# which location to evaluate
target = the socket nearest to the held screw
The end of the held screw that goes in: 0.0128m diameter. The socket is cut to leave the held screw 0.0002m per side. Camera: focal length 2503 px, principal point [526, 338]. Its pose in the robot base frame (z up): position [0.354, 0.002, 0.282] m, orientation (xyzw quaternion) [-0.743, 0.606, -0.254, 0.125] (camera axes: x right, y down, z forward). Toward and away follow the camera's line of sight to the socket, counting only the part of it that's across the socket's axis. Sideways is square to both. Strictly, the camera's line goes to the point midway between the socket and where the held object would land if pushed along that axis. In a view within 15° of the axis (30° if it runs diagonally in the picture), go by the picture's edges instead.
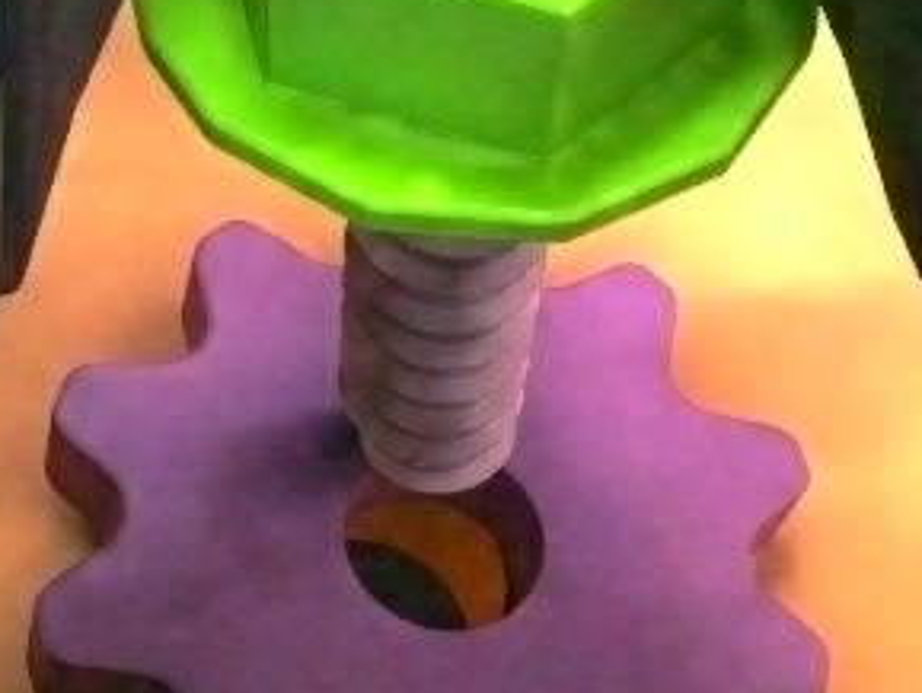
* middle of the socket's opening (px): [444, 535]
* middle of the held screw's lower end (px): [435, 422]
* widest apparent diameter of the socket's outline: 204 px
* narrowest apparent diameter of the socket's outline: 180 px
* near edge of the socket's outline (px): [407, 620]
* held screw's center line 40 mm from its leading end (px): [477, 48]
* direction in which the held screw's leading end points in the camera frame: [-0.09, 0.52, 0.85]
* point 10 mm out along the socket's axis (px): [476, 466]
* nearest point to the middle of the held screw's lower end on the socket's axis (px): [451, 520]
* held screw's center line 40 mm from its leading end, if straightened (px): [583, 68]
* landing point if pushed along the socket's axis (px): [428, 438]
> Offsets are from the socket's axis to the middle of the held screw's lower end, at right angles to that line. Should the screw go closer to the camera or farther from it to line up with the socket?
Closer
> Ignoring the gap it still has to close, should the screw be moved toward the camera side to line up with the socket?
Yes
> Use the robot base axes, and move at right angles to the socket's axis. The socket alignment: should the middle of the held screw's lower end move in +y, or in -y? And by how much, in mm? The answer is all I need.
-y, 2.2 mm
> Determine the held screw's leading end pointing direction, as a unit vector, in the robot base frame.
[0.00, -0.14, -0.99]
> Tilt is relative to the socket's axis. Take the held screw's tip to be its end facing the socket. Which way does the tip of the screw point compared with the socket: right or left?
Right
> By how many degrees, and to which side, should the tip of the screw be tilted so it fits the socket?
8° to the left
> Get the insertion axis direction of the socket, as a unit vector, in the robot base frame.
[0.00, 0.00, -1.00]
